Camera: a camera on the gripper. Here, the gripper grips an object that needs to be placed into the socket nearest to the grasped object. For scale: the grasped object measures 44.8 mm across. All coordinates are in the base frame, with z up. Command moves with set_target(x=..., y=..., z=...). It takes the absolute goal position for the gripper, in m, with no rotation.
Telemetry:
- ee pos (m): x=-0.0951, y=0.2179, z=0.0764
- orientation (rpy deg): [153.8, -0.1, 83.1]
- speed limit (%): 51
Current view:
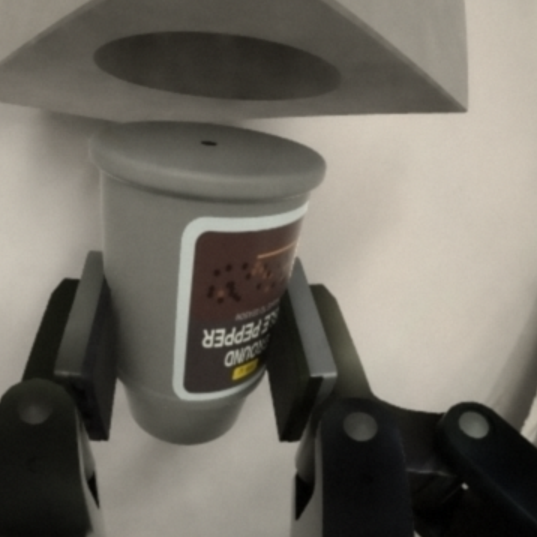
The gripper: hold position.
set_target(x=-0.0951, y=0.2179, z=0.0764)
